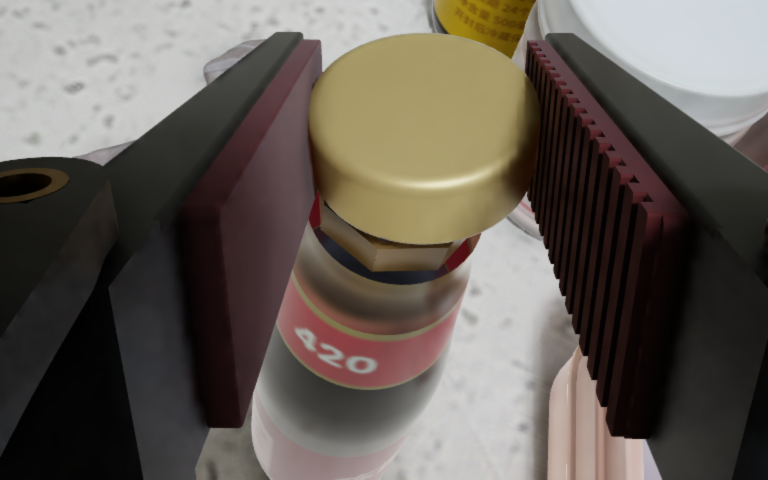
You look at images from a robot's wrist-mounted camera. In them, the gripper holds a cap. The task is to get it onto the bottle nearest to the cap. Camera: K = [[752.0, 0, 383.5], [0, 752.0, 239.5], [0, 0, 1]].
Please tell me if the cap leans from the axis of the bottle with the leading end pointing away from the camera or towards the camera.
towards
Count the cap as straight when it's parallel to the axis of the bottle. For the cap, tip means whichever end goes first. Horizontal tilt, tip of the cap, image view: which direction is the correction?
Left
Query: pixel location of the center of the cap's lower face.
(422, 160)
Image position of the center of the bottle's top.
(405, 174)
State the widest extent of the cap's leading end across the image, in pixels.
220
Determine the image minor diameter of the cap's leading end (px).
157
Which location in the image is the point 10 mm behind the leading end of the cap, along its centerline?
(423, 110)
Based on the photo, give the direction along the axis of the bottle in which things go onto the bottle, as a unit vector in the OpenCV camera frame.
[-0.14, 0.44, 0.88]
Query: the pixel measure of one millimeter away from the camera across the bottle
5.3
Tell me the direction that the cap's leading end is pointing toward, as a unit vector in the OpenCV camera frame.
[0.02, 0.63, 0.78]
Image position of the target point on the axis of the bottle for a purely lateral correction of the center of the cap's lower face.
(410, 157)
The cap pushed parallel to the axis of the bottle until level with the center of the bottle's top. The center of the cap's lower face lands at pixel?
(416, 176)
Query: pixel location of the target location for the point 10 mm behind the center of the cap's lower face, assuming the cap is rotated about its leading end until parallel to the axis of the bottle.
(435, 122)
